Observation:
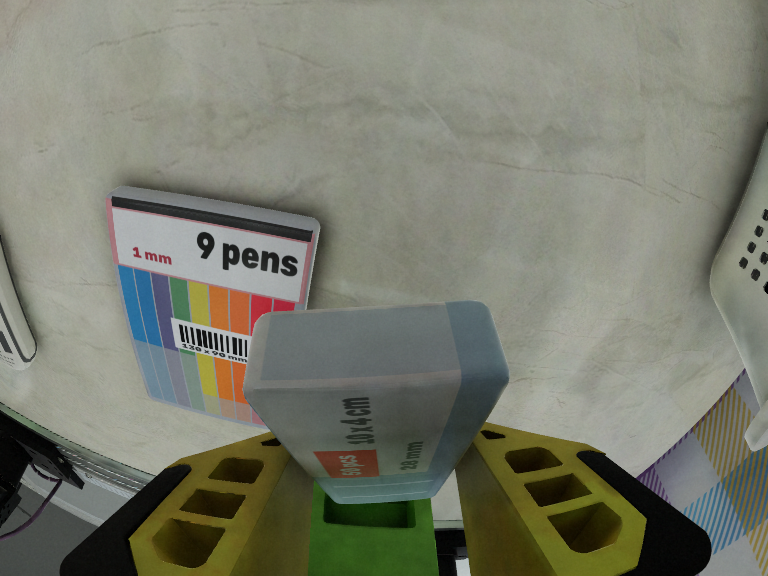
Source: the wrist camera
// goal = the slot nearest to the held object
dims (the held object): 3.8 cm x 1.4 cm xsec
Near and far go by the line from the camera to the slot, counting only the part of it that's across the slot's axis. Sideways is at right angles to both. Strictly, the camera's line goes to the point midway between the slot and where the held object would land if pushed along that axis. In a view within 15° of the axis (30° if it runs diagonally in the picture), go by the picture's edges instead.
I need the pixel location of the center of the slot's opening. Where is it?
(370, 509)

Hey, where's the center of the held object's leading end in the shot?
(384, 485)

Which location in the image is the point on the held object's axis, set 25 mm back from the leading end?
(383, 471)

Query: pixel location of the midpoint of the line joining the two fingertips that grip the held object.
(381, 438)

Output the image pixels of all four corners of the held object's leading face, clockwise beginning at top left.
(337, 471), (428, 465), (433, 498), (337, 504)

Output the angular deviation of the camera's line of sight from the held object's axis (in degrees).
11

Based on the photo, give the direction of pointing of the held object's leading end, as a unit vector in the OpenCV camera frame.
[0.02, 0.69, 0.73]

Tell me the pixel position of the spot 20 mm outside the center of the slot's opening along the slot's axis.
(381, 493)

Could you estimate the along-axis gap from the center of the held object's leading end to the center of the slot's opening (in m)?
0.0248

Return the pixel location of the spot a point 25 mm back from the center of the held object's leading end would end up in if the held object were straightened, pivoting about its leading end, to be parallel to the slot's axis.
(402, 456)

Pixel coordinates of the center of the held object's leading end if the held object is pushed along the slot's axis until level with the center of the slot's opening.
(370, 507)

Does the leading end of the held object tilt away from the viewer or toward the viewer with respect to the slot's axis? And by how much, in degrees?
19° away

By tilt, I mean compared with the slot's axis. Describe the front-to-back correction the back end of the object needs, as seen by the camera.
Leaning away from the camera

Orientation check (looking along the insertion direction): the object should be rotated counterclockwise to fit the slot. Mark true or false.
False

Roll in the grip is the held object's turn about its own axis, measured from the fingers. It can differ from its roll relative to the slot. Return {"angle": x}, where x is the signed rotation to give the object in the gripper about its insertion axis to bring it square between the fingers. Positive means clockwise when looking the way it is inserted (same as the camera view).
{"angle": 2}

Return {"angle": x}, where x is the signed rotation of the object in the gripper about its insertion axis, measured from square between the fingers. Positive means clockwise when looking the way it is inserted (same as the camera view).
{"angle": -2}

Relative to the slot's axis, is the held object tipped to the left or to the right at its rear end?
Left

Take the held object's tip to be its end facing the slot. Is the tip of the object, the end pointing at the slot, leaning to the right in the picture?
Yes

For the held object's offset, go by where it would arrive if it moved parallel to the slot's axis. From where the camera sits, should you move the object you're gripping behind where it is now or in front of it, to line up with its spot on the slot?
In front
